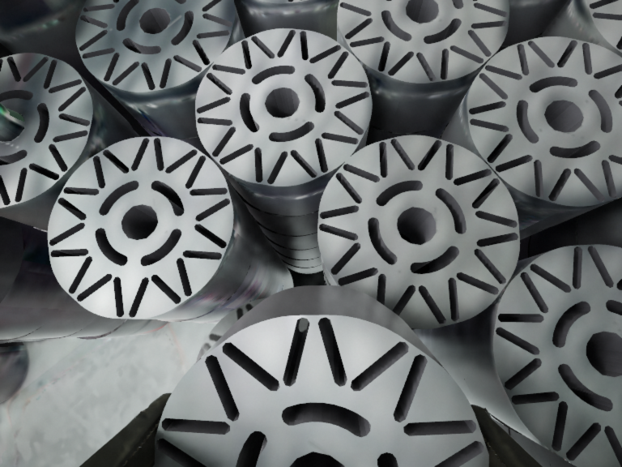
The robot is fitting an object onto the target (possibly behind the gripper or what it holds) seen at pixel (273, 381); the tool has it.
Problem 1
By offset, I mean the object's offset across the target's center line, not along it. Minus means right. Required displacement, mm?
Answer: 22.7 mm
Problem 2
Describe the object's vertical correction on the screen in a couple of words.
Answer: Move it down
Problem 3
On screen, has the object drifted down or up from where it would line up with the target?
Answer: Up
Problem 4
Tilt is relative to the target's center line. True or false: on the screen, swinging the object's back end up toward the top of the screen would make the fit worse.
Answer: False
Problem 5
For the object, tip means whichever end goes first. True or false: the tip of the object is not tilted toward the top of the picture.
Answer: False
